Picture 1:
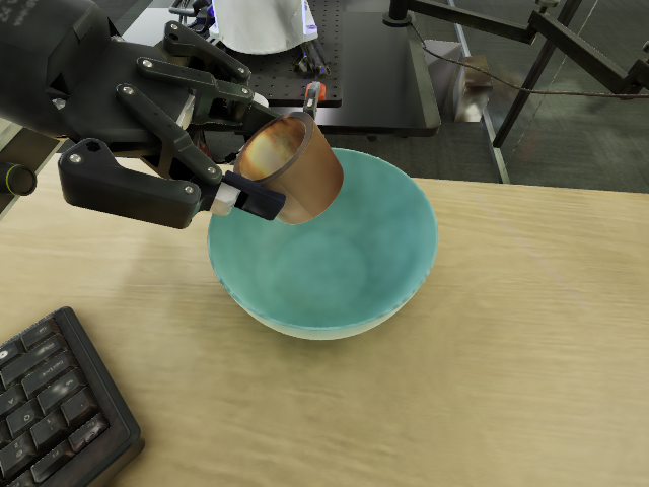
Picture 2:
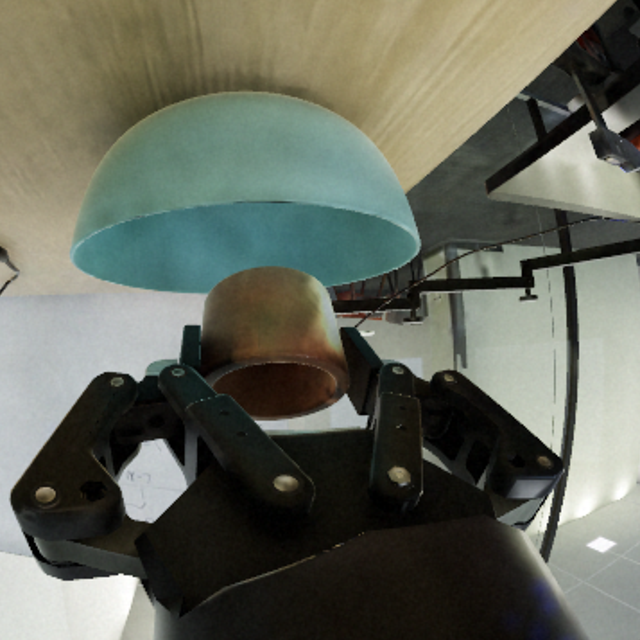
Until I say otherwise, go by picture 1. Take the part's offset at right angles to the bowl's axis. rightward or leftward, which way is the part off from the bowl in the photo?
leftward

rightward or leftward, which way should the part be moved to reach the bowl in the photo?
rightward

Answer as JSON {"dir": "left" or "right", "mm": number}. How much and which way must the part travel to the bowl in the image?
{"dir": "right", "mm": 10.5}

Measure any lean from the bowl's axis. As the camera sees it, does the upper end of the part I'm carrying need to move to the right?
Yes

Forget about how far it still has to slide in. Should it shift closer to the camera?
Yes

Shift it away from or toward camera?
Toward

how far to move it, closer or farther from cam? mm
closer, 9.2 mm
